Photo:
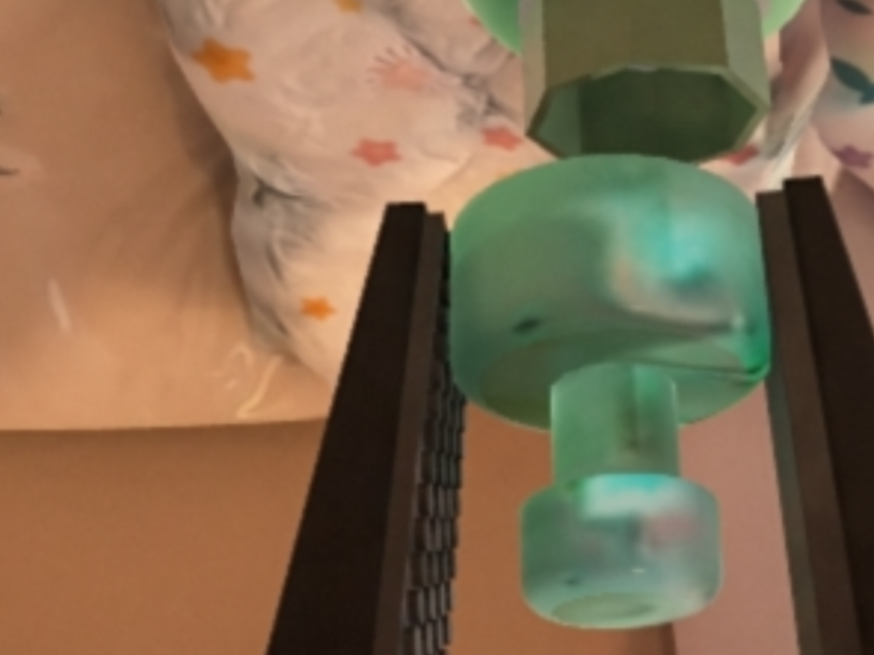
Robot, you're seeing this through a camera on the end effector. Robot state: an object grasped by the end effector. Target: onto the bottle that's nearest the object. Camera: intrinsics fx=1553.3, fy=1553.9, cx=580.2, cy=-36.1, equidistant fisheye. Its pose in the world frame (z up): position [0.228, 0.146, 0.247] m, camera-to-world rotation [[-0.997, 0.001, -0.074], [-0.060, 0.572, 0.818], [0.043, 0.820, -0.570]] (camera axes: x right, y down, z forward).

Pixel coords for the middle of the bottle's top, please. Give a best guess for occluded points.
(648, 122)
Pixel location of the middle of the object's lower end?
(605, 233)
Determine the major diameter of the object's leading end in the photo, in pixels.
309
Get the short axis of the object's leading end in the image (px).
148
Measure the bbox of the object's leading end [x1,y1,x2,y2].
[451, 152, 760, 301]
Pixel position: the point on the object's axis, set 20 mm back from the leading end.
(613, 403)
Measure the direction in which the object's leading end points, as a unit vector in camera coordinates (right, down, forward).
[-0.03, -0.78, 0.62]
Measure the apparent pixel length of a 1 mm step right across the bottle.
8.8
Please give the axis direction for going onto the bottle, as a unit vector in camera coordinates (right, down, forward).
[-0.04, -0.82, 0.57]
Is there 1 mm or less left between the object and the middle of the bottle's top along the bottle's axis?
No
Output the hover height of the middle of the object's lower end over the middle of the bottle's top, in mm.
14
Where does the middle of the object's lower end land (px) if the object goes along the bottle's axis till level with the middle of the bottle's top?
(599, 119)
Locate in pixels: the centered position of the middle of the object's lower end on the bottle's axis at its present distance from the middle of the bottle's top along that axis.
(656, 235)
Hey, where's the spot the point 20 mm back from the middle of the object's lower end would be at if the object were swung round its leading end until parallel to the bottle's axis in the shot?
(615, 407)
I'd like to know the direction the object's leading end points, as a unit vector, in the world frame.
[-0.01, 0.07, -1.00]
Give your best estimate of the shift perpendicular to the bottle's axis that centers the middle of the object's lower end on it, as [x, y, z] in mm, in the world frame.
[-5.6, 0.9, 0.0]
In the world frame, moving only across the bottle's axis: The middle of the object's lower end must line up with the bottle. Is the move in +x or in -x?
-x
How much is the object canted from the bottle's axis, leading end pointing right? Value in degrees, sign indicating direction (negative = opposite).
0.4
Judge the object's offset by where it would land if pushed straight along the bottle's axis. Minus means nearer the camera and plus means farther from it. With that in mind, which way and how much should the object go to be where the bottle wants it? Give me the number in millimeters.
+2 mm
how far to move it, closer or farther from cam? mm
farther, 2 mm
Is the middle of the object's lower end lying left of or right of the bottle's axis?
Left
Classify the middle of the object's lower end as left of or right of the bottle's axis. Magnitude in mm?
5 mm left
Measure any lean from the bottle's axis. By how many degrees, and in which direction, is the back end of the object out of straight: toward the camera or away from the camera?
3.9°, toward the camera
